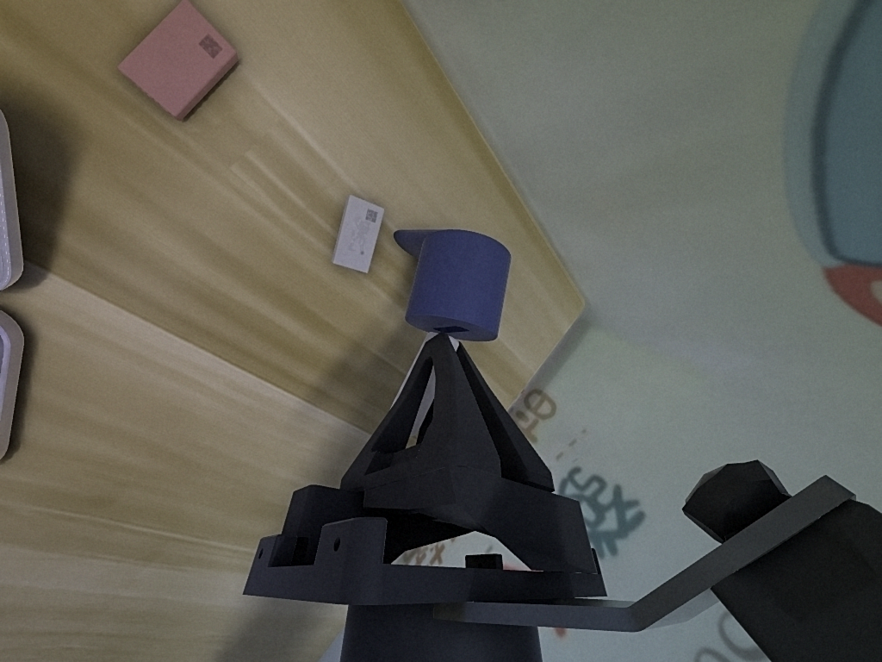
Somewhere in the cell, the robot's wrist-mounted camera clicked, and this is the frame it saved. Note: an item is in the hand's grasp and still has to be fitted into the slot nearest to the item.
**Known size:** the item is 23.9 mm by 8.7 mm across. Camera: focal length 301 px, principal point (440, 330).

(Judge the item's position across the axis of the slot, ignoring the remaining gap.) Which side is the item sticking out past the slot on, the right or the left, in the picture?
left
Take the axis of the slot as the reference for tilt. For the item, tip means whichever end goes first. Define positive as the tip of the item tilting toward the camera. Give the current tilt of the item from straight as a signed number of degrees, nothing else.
2.1
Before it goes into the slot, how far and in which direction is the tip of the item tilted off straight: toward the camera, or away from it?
2.1° toward the camera
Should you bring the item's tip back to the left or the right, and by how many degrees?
The left, 13.8°
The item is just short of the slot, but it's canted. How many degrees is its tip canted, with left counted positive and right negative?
-13.8°
